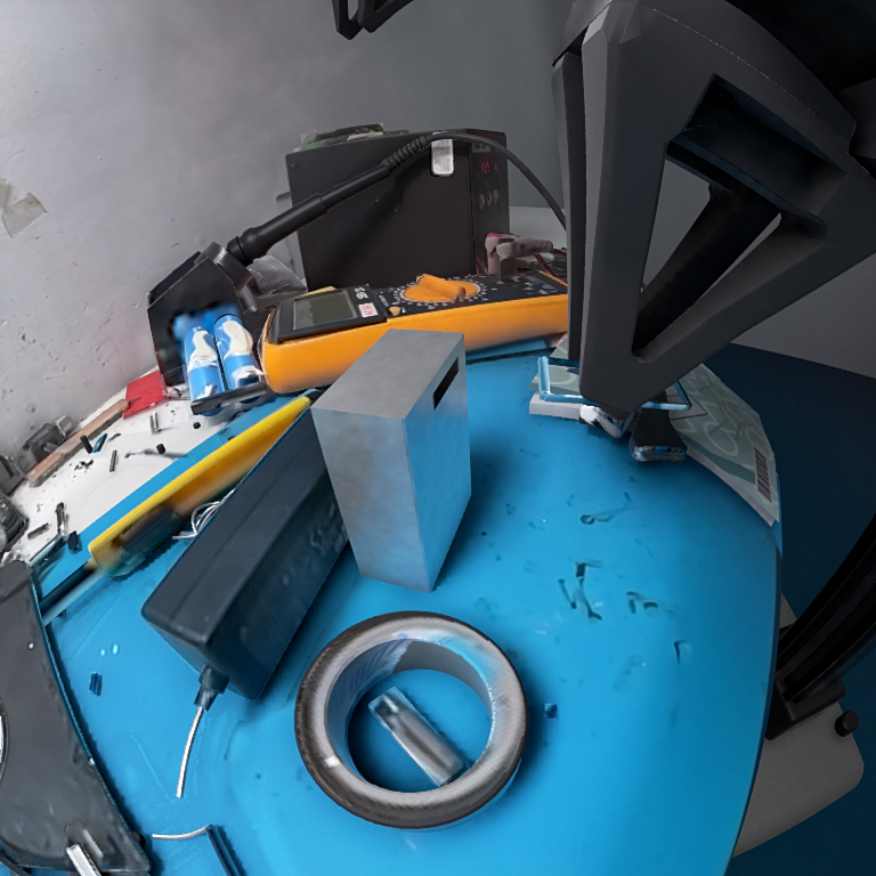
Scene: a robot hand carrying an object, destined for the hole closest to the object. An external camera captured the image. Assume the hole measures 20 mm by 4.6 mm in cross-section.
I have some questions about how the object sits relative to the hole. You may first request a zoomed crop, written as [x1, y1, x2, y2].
[340, 280, 720, 660]
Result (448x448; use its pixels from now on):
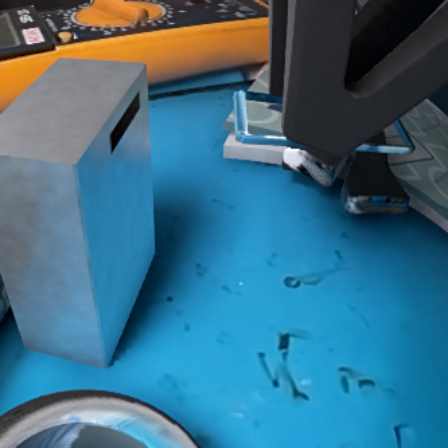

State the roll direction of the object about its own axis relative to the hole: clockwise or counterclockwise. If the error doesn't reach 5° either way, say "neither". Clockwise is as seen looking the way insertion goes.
Counterclockwise

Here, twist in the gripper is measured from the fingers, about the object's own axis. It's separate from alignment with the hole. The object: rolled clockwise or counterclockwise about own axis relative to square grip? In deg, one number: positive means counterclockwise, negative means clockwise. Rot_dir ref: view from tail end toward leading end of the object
8

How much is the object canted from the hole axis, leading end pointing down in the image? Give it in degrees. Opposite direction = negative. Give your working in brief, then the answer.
Leading end at [234, 114]
30 mm back along its center line: [368, 135]
If it were straight, that would be at [377, 132]
The difference has a component of 3.8 px down in the image
At about 4.76 px/mm, that's 3.8 / 4.76 = 0.8 mm
Its tail end leans asin(0.8 / 30) = 2° that way, so its leading end points up in the image
Answer: -2

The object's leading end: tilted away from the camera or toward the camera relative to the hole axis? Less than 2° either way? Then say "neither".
Toward

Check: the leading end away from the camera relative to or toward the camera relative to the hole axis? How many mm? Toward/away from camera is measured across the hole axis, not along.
Toward, 1.9 mm

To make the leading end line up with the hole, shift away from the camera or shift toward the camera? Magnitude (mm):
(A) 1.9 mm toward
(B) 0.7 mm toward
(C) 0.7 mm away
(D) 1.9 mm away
D

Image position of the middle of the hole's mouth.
[126, 120]

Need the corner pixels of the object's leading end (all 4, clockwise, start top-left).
[234, 88], [236, 136], [234, 143], [233, 95]

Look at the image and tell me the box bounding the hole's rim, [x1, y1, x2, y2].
[110, 91, 139, 152]

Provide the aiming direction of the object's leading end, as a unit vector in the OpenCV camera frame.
[-0.99, -0.13, 0.08]

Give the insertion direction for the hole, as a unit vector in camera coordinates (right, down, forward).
[-0.94, -0.14, 0.30]

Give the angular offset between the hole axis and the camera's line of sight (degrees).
73°

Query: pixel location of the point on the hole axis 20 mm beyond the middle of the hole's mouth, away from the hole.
[215, 130]

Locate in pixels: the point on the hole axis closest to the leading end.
[233, 132]

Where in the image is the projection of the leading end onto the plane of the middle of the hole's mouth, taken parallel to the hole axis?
[125, 103]

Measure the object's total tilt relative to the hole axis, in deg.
13°
